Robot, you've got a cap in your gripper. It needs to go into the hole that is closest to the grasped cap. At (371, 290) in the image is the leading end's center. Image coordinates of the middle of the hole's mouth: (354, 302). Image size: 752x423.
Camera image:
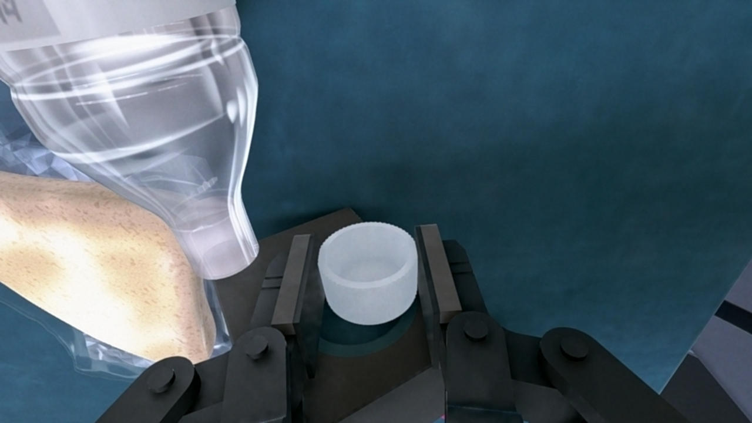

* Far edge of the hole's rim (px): (350, 268)
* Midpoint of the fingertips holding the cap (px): (368, 264)
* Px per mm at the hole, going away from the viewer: 2.2
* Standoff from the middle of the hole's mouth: 2.3 mm
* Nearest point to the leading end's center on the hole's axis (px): (353, 297)
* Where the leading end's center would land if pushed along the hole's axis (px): (372, 295)

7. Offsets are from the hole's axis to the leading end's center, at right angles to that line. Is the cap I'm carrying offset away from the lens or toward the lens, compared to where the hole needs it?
It's offset away from the lens.

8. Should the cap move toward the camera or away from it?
toward

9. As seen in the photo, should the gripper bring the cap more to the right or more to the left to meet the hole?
It should bring it more to the left.

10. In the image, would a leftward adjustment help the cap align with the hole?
Yes

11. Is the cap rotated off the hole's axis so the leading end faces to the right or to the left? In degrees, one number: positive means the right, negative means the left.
0
